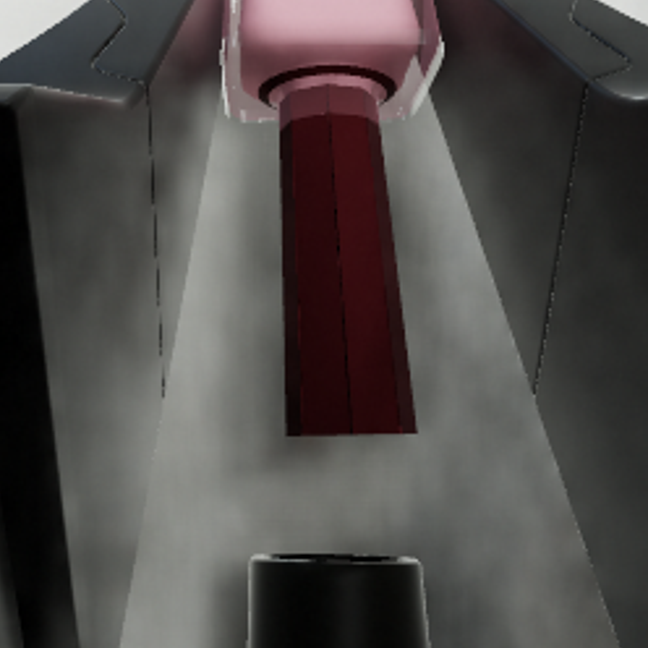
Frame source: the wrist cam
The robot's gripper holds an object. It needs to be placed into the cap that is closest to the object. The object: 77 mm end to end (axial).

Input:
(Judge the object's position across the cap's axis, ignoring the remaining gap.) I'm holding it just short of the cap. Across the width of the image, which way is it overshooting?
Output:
To the right.
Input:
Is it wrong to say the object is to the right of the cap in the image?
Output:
No
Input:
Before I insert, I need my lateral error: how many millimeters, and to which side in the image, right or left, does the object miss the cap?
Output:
2.2 mm, right
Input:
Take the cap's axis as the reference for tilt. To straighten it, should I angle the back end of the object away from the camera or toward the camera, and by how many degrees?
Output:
Away from the camera, 3 degrees
